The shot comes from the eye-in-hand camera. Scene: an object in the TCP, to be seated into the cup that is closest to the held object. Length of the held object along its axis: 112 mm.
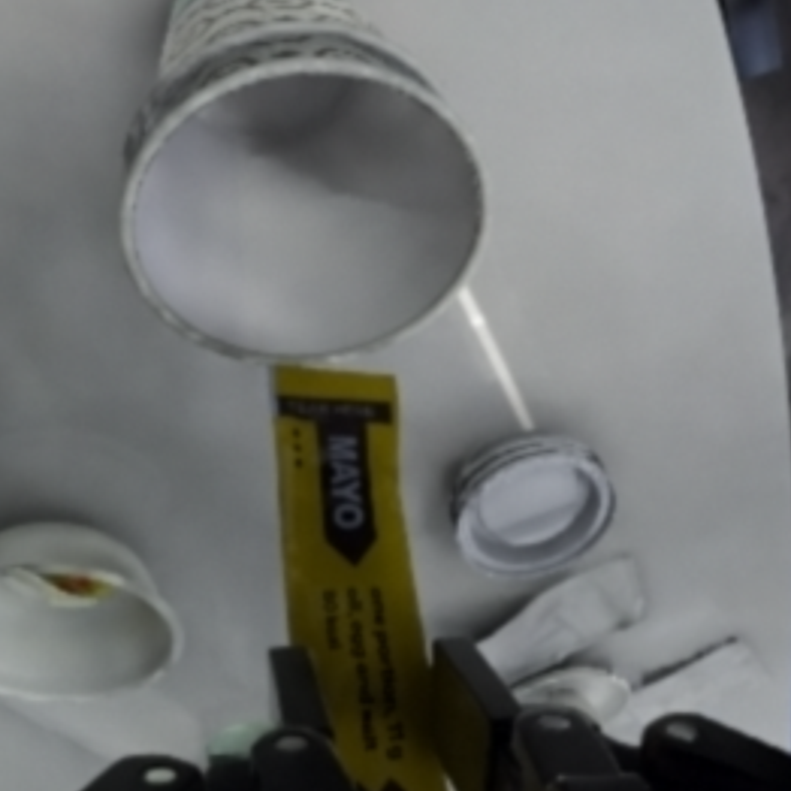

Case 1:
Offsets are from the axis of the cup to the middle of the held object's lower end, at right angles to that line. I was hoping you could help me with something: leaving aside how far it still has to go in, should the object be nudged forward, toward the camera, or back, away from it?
forward

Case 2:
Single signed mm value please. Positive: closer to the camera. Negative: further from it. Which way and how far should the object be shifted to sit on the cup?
17

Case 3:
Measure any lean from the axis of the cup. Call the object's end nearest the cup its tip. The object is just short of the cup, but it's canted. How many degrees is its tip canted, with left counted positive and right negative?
-3°

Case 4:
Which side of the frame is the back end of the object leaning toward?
Left

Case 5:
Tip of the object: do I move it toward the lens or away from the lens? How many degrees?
Away from the lens, 8°
